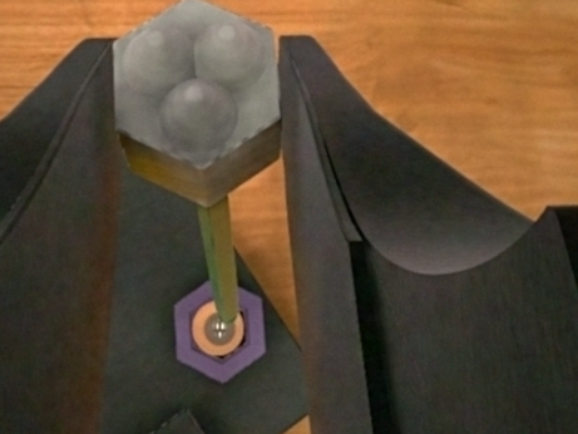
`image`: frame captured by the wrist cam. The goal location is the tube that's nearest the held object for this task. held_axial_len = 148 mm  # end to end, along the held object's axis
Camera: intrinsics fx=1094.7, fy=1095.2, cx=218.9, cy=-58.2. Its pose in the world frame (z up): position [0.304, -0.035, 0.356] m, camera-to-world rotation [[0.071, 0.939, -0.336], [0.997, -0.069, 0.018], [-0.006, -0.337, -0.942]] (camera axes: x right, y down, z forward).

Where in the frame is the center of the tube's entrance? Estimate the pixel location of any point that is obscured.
[217, 327]
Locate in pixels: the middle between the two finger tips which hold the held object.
[200, 26]
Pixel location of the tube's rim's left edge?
[196, 327]
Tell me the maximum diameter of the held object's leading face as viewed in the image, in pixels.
20
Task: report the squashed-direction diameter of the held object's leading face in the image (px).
19
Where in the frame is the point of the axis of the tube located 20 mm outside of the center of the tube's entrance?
[217, 327]
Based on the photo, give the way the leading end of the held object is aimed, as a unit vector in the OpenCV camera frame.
[0.03, 0.49, 0.87]
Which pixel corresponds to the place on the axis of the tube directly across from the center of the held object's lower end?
[217, 327]
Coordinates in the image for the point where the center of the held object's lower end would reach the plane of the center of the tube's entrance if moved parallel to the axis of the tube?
[227, 316]
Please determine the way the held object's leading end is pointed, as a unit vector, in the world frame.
[0.17, 0.01, -0.99]
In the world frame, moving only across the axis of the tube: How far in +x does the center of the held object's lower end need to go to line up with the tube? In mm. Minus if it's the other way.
+2.4
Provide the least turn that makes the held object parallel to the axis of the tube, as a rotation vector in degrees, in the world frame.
[-1, 10, 0]
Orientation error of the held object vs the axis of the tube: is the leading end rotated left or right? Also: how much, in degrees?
2° right
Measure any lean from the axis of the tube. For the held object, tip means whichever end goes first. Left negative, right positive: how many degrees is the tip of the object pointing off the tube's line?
2°
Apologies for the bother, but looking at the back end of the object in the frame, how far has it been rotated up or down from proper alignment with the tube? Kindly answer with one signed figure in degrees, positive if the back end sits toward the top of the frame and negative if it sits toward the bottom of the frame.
+10°
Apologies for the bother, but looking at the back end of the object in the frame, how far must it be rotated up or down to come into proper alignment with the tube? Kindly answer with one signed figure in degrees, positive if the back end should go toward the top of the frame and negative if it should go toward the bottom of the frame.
-10°
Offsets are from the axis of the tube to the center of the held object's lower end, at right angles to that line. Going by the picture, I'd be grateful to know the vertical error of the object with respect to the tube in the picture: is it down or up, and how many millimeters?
Up, 2.6 mm
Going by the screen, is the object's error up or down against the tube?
The error is up on the screen.
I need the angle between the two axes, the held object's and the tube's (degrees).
10
